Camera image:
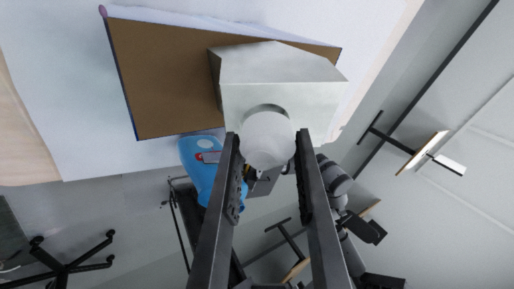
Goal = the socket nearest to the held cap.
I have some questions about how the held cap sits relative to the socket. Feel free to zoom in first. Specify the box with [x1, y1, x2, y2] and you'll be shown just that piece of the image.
[210, 70, 330, 190]
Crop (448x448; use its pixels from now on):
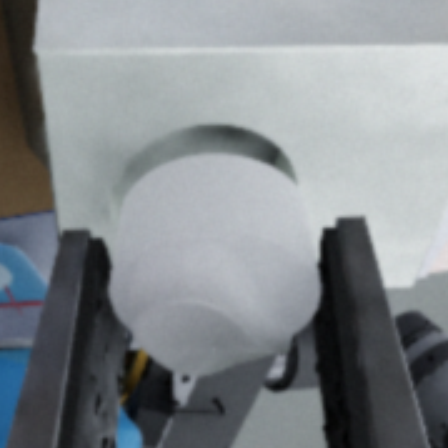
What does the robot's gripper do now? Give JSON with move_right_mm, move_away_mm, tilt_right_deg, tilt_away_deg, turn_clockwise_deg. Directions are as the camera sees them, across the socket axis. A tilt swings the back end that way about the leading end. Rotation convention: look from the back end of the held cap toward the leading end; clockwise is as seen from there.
{"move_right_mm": -1.0, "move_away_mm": 5.1, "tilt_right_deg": 9, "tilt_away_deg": -4, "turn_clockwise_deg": 0}
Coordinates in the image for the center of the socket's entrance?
(204, 205)
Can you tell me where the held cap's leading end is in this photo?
(213, 225)
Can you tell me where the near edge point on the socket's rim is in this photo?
(188, 127)
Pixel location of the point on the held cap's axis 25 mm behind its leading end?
(213, 353)
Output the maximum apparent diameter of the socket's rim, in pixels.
189 px
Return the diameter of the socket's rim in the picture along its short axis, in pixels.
143 px
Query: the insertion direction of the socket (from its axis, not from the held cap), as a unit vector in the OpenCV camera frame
[-0.10, -0.73, 0.68]
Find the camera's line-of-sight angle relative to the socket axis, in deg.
41°
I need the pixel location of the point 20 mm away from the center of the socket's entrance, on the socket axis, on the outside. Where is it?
(219, 284)
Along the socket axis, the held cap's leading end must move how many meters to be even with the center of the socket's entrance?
0.0113 m
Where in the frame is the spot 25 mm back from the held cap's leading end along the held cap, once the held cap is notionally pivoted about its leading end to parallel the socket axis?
(238, 343)
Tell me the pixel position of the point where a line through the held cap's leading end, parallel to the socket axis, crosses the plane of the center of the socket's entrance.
(205, 183)
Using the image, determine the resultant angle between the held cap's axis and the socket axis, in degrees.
9°
